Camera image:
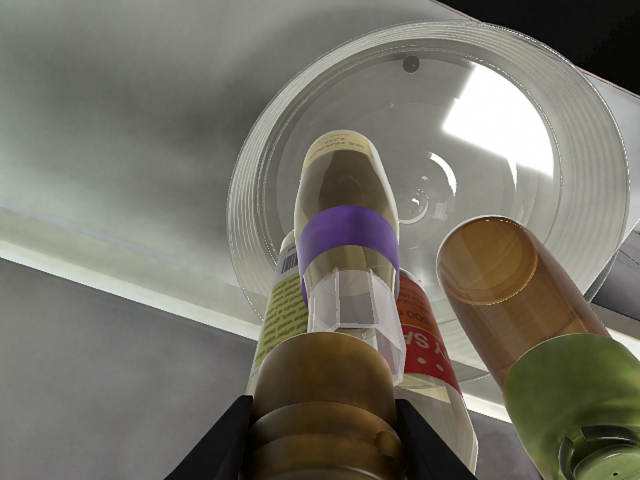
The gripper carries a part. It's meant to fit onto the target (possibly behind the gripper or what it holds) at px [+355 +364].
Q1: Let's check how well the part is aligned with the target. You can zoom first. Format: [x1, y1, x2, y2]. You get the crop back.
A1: [210, 180, 510, 480]
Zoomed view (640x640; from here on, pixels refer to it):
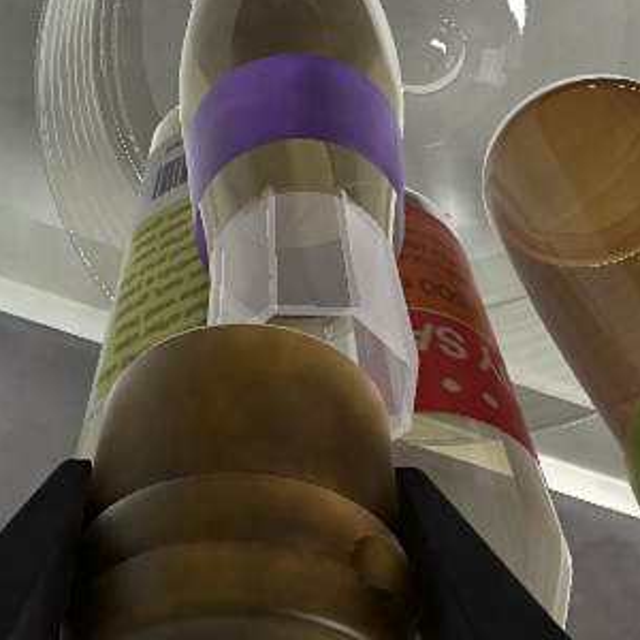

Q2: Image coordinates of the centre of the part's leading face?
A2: (245, 425)

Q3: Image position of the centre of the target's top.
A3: (309, 393)

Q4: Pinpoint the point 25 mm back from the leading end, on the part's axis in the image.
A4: (239, 626)

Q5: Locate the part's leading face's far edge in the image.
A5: (250, 516)

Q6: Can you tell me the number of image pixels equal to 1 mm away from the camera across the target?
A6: 6.2

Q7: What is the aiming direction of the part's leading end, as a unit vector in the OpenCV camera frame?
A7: [0.03, -0.52, 0.85]

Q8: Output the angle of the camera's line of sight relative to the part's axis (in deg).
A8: 48.7°

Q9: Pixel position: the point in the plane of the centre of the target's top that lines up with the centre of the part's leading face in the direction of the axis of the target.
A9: (246, 387)

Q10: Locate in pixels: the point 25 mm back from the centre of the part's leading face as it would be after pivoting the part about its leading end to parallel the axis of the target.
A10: (241, 608)

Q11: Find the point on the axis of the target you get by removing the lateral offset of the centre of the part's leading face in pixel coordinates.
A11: (312, 430)

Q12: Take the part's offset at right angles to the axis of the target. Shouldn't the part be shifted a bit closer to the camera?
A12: No

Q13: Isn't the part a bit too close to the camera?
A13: Yes

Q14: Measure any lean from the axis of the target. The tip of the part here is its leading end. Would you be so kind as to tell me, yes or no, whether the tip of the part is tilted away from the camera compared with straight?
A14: No

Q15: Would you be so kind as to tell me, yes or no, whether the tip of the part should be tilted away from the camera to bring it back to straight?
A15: Yes

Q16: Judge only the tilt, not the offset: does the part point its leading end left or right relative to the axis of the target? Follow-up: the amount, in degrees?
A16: Right, 0.7°

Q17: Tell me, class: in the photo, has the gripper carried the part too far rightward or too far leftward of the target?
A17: It has carried it too far leftward.

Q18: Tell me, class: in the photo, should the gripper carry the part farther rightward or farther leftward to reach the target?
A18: It should carry it farther rightward.

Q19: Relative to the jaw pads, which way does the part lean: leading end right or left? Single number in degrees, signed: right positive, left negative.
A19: 1.2
